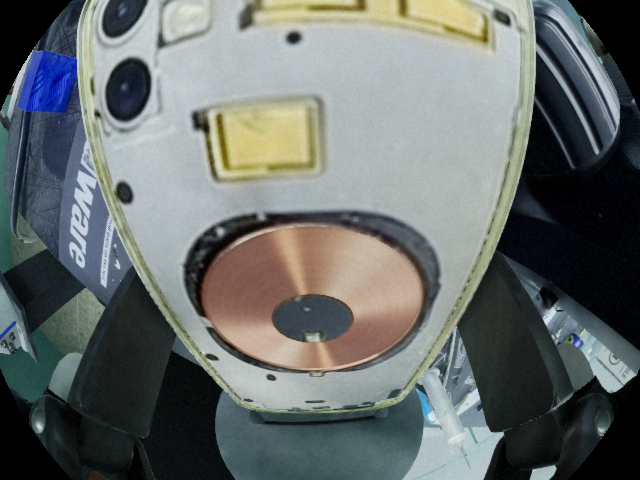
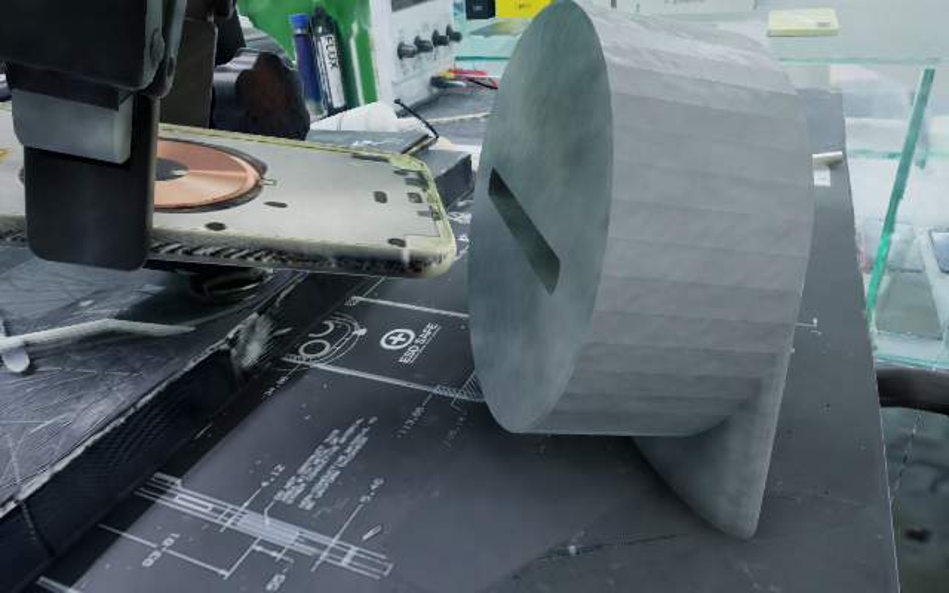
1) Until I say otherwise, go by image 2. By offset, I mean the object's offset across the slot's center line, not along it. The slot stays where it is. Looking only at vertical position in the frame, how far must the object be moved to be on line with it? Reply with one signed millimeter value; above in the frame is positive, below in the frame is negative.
-1.1 mm
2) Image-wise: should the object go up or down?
Down
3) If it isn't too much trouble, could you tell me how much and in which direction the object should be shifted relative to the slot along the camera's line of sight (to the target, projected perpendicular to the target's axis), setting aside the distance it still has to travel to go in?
1.5 mm toward the camera
